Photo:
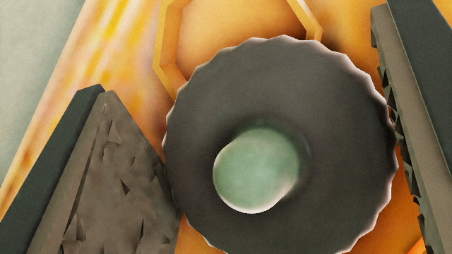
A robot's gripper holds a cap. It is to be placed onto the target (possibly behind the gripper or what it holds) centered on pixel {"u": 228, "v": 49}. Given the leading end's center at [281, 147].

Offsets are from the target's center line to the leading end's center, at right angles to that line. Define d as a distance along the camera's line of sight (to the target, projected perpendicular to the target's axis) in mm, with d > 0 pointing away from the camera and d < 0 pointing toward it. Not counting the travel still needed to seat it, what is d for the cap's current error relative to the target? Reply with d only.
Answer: -3.7
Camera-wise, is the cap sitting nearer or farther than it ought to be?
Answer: nearer
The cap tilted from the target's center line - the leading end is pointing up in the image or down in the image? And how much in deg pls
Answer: 1.7° down
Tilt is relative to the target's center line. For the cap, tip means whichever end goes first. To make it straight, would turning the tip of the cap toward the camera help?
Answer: Yes
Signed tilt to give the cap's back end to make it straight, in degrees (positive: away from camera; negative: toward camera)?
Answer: +4.6°
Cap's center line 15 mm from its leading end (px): [261, 165]
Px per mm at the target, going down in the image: 5.8
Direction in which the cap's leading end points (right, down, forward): [0.29, -0.12, 0.95]
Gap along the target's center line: 3.7 mm
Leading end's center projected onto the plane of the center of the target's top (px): [286, 143]
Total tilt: 4.9°
